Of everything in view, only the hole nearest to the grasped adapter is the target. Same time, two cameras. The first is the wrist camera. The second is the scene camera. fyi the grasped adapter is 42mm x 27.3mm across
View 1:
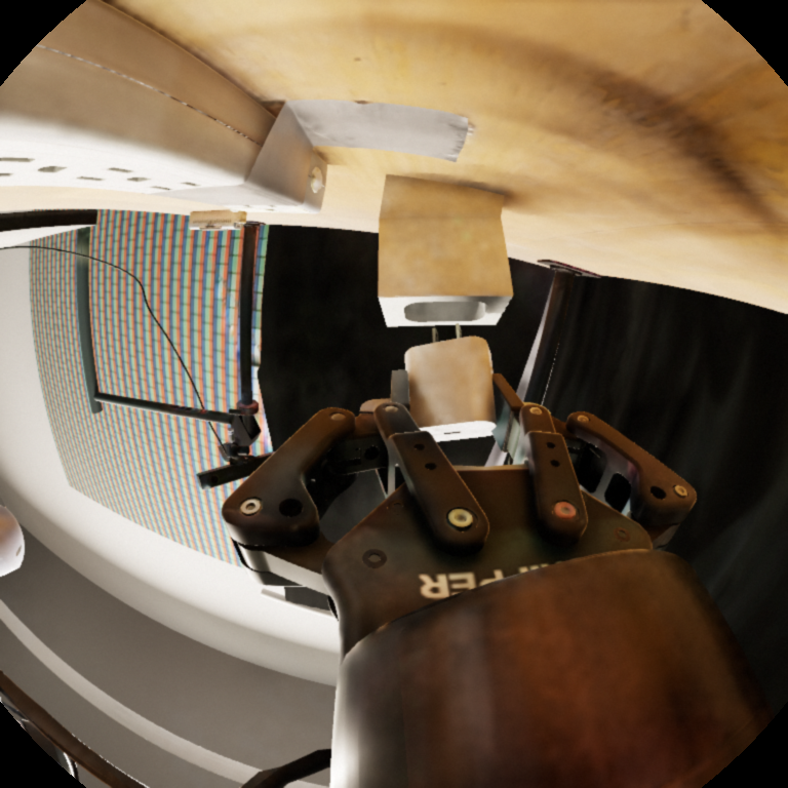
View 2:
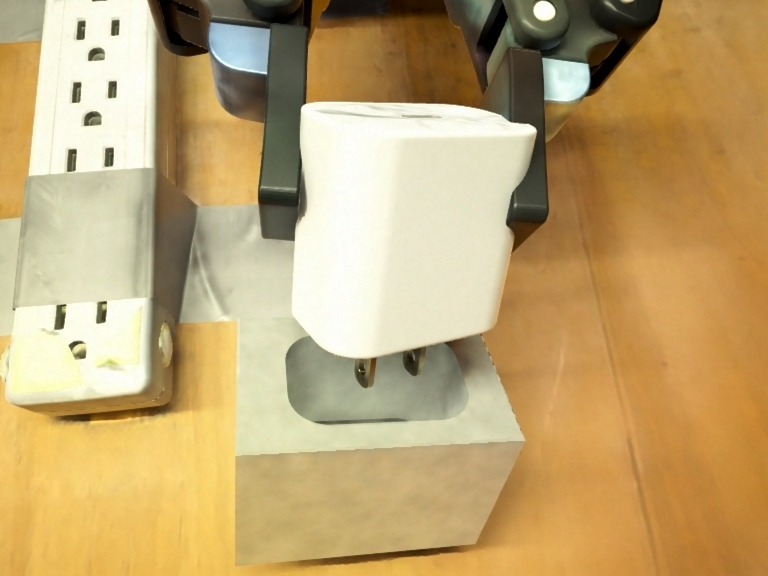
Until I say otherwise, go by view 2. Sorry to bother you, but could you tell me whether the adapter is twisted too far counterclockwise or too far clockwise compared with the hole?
Counterclockwise
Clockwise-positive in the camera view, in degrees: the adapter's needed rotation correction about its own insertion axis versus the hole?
19°
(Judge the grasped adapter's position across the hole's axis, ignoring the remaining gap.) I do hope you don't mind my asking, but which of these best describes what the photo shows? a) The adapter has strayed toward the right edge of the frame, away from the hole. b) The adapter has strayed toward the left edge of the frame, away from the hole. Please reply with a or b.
a
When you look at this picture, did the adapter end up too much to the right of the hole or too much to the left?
right
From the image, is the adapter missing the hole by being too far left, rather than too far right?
No
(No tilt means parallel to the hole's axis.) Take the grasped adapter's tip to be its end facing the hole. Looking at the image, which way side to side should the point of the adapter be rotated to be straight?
Left
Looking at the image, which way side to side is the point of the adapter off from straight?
Right
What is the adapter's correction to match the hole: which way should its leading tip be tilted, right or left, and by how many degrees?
Left, 5 degrees
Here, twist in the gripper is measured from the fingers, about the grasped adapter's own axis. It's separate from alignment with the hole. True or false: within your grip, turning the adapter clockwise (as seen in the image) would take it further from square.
False
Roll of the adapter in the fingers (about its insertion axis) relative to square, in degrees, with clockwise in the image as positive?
-25°
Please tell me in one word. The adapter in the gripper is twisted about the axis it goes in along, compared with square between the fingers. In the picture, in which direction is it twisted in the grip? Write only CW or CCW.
CCW
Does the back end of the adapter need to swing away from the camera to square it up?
No
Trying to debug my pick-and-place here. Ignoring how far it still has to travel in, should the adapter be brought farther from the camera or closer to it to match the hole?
Farther
